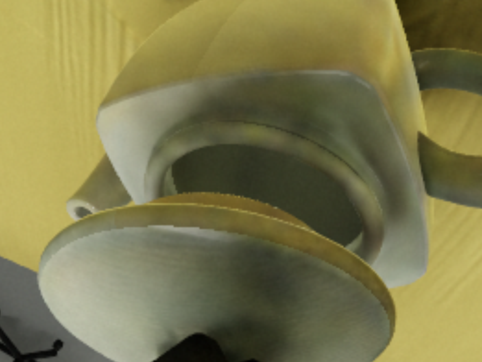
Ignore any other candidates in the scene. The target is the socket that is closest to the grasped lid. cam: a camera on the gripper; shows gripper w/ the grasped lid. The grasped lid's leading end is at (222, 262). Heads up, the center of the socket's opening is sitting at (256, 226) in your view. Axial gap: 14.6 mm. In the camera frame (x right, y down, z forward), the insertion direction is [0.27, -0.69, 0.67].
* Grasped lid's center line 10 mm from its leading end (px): (213, 315)
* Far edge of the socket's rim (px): (237, 278)
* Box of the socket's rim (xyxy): [156, 146, 363, 287]
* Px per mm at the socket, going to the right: 5.2
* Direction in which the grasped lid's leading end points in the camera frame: [0.11, -0.73, 0.67]
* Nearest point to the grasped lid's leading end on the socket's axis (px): (235, 289)
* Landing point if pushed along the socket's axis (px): (246, 198)

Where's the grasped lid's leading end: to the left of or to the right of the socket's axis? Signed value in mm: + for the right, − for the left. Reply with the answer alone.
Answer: -4

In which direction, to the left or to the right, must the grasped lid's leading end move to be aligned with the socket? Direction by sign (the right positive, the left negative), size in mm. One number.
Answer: +4

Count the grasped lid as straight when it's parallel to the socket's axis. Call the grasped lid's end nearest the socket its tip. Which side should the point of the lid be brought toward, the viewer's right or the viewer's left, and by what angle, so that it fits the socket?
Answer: The viewer's right, 9°

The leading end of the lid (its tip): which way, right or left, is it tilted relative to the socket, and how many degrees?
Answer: Left, 9°

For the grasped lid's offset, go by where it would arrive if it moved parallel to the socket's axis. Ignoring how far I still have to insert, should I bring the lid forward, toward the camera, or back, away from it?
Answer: I should bring it back.

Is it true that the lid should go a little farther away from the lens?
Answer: Yes
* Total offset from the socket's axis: 8 mm
